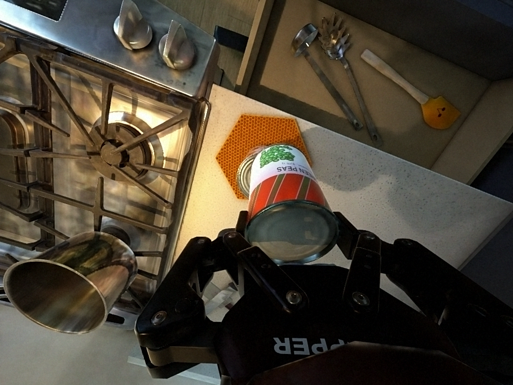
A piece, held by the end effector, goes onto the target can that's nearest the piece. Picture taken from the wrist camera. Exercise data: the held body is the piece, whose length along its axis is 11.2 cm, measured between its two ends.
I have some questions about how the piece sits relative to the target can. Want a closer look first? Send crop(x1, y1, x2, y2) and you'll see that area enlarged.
crop(190, 80, 390, 280)
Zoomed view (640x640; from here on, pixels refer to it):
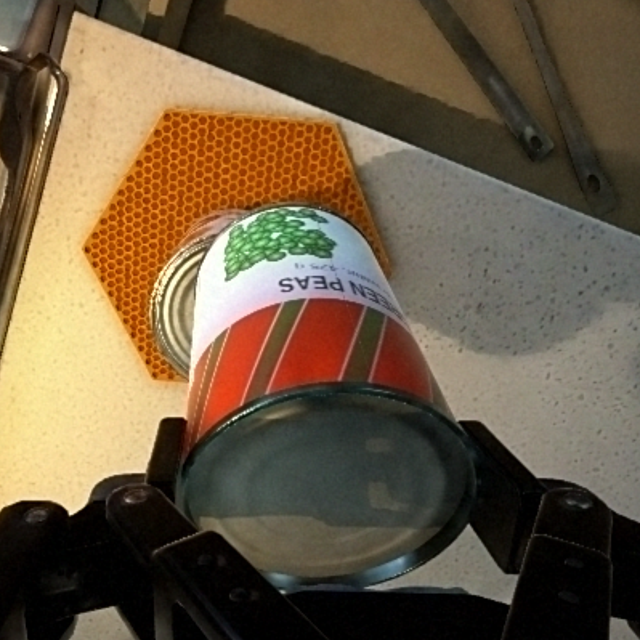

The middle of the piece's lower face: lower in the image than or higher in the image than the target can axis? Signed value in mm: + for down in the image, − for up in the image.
-15.0

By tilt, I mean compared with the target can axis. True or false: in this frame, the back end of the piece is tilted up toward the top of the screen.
False

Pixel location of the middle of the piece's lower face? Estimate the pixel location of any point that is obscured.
(286, 290)

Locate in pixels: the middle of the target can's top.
(232, 317)

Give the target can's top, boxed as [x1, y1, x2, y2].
[148, 232, 316, 394]

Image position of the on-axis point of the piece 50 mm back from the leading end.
(299, 362)

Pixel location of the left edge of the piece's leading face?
(194, 290)

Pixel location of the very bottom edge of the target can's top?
(231, 395)

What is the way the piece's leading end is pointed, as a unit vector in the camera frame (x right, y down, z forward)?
[0.01, -0.58, 0.82]

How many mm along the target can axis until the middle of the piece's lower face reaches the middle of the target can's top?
Unclear at this size: probably 0 to 17 mm. A closer look would settle it.

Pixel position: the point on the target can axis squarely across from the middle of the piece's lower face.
(232, 325)

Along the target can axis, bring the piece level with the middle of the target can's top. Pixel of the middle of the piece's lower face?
(283, 284)
